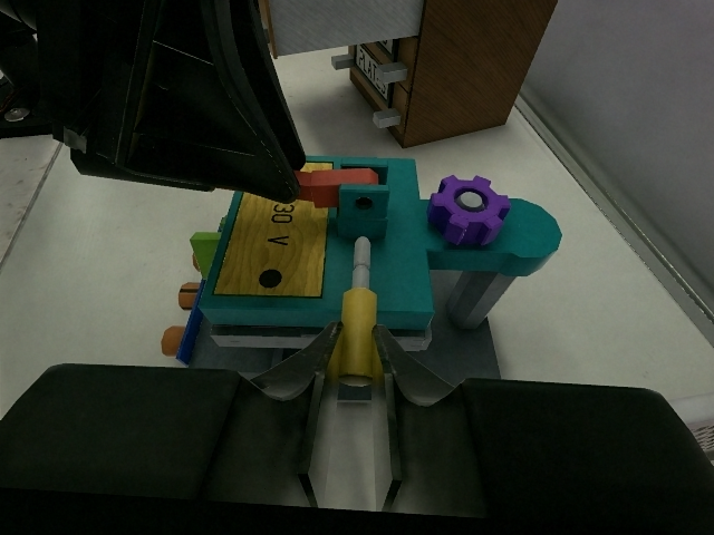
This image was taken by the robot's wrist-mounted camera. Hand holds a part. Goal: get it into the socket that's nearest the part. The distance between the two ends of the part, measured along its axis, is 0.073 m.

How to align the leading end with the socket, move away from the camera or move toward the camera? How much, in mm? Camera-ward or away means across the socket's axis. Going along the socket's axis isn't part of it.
2 mm away

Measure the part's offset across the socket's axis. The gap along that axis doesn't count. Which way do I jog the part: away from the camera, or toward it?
away

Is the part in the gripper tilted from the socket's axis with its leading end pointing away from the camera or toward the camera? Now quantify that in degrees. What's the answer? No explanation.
1 degree away

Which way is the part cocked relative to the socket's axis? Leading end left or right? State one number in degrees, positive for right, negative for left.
1

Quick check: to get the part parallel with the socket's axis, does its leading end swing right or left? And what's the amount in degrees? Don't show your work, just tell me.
1 degree left
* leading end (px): [363, 239]
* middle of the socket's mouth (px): [363, 205]
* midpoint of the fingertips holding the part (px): [358, 320]
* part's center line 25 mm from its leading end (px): [360, 279]
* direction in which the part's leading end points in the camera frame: [0.05, -0.82, 0.58]
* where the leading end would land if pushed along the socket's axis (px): [363, 202]
